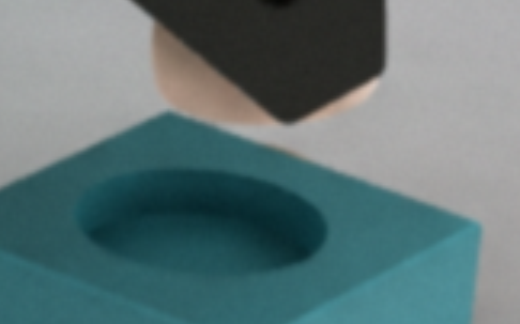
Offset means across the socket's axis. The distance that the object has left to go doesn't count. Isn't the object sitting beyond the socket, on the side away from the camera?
Yes
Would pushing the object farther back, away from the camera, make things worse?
Yes
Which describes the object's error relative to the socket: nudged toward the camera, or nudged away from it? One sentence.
It's nudged away from the camera.
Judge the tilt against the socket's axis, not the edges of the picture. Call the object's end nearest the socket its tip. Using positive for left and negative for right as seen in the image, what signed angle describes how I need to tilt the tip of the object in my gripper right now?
6°
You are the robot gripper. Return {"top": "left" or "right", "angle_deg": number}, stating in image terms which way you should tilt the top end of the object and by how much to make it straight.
{"top": "right", "angle_deg": 6}
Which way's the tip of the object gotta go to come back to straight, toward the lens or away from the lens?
Away
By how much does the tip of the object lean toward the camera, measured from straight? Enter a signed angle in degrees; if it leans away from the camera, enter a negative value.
2°
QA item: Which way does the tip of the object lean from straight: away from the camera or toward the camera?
The tip leans 2° toward the camera.
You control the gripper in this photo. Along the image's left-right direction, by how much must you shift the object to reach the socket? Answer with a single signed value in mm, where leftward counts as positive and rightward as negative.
+6 mm
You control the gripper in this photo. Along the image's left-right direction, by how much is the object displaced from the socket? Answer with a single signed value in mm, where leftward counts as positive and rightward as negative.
-6 mm
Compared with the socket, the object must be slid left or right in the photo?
Left
